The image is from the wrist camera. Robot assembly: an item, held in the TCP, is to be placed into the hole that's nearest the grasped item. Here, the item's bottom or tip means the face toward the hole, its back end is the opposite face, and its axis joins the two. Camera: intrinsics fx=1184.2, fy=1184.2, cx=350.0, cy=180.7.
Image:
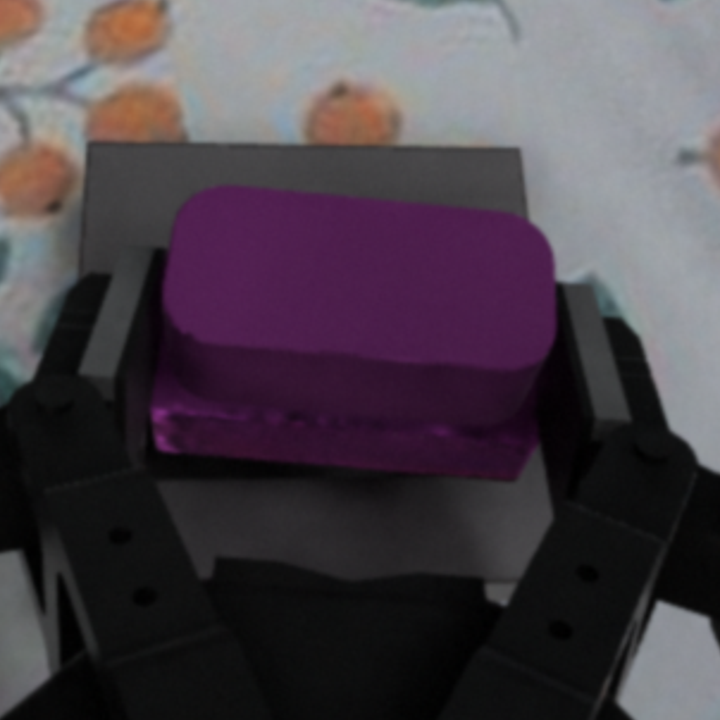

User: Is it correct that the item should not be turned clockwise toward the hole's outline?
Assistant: Yes

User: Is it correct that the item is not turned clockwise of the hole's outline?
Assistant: No

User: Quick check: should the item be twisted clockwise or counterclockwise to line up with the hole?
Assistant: counterclockwise

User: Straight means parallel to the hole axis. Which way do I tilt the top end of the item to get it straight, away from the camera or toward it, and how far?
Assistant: Toward the camera, 5 degrees

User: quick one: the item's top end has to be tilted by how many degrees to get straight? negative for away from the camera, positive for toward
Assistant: +5°

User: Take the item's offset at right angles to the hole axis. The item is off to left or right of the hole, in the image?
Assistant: Right

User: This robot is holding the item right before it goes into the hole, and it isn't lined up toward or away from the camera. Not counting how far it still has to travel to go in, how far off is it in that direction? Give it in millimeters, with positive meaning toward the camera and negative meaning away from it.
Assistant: +2 mm

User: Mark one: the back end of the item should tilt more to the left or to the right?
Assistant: right

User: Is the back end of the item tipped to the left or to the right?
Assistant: left

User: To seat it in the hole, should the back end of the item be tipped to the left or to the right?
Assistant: right
